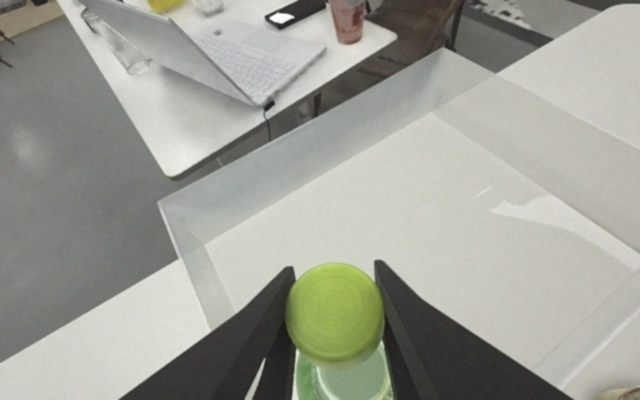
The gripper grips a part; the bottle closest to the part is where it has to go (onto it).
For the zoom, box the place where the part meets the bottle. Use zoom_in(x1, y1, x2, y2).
zoom_in(270, 190, 480, 400)
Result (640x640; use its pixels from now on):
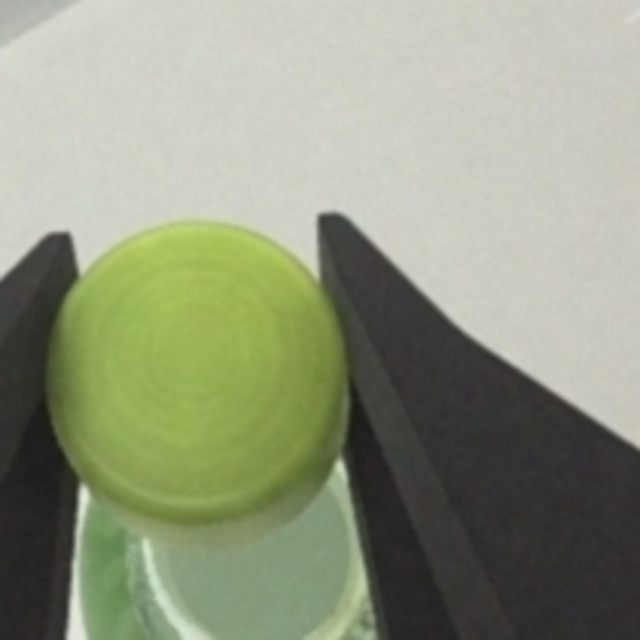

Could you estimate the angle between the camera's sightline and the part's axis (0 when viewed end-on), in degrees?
19°

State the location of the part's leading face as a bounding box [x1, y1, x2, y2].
[63, 259, 348, 553]

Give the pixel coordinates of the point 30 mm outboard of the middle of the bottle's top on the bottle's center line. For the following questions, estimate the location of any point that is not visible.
[238, 488]

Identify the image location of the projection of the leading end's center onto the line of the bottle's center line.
[240, 493]

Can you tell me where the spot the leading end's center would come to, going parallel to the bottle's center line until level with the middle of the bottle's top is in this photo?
[220, 441]

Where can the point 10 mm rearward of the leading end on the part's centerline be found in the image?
[193, 358]

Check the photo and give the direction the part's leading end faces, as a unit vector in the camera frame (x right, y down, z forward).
[0.13, 0.63, 0.76]

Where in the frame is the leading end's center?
[202, 392]

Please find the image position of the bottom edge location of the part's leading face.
[206, 553]

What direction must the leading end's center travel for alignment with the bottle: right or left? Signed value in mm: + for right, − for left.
3.4

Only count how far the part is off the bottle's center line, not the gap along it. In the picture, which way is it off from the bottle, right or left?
left

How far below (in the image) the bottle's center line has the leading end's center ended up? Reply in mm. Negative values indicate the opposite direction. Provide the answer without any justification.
-9.7

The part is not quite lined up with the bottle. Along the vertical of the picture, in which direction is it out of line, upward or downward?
Upward

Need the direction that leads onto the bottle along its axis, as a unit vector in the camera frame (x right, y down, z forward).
[0.13, 0.56, 0.82]

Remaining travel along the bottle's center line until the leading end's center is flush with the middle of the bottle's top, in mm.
Unclear when looking along the axis: roughly 19 to 33 mm. A look from the side would settle it.

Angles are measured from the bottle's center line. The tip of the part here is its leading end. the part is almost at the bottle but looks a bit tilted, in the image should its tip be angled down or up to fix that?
its tip should be angled up.

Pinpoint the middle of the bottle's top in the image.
[251, 525]

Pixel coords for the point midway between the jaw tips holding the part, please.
[197, 263]
